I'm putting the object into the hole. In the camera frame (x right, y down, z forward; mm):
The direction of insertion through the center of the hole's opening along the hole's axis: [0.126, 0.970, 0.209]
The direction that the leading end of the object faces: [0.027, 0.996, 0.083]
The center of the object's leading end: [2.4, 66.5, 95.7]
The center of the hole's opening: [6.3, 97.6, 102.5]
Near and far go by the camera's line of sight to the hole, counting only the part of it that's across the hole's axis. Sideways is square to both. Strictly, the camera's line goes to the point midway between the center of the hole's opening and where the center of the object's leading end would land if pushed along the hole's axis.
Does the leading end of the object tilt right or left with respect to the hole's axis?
left
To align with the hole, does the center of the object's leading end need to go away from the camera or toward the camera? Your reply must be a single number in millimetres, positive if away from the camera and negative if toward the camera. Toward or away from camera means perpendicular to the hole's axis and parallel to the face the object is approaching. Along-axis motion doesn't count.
0
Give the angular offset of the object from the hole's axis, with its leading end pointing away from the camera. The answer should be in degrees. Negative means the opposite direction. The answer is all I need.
-7
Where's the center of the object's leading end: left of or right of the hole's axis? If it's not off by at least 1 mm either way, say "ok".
ok
